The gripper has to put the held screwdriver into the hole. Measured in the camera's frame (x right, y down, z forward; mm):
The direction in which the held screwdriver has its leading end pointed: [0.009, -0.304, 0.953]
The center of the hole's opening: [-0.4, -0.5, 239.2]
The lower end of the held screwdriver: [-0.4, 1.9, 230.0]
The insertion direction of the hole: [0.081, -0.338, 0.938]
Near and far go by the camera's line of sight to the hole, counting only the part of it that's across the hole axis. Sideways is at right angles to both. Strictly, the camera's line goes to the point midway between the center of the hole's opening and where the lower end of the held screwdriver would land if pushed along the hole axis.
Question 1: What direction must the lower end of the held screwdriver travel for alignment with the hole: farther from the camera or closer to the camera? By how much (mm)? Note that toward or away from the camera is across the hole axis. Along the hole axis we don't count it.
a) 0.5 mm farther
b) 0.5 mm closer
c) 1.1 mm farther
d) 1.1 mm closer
c
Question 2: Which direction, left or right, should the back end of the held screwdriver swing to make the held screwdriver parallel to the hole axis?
Left
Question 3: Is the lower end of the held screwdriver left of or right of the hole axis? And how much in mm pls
Right, 0.6 mm
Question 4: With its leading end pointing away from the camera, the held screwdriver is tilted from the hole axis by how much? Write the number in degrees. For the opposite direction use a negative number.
3
